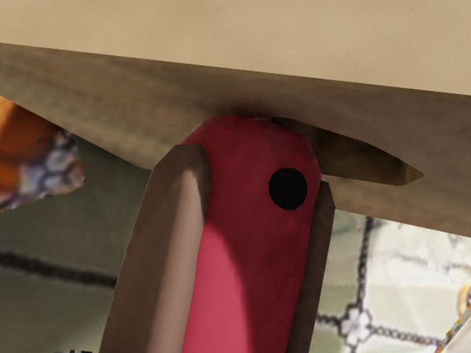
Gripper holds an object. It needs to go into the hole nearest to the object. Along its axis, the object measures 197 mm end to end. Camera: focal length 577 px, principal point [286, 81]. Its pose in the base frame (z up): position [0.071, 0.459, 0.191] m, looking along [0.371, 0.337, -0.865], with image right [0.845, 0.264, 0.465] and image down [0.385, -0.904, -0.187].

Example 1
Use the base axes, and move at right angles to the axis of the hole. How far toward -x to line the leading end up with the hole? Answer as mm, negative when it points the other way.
-15.3
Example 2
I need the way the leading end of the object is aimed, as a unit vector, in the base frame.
[-0.06, 1.00, -0.02]
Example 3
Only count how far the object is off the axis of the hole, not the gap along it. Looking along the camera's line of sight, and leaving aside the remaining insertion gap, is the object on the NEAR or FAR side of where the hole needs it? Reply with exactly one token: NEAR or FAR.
NEAR
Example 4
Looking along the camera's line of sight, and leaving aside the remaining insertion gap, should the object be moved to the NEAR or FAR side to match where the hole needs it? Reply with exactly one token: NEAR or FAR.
FAR
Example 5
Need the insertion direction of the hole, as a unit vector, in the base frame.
[0.00, 1.00, 0.00]
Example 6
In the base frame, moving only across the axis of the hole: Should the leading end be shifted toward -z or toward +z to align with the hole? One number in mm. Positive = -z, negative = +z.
3.8
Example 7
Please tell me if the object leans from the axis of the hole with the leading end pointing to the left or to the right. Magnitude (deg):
4° left
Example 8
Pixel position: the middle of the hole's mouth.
[323, 154]
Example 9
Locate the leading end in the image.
[258, 127]
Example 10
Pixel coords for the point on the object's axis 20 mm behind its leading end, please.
[230, 250]
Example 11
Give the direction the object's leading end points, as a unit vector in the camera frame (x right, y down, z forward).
[0.20, -0.92, 0.33]
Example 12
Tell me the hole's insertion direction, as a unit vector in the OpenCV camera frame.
[0.26, -0.90, 0.34]
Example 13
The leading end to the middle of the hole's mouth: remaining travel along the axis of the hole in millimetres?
1.2 mm
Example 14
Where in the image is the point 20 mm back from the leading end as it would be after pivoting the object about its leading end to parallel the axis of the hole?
[221, 247]
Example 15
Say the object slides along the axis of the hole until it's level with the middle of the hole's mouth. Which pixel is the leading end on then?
[260, 121]
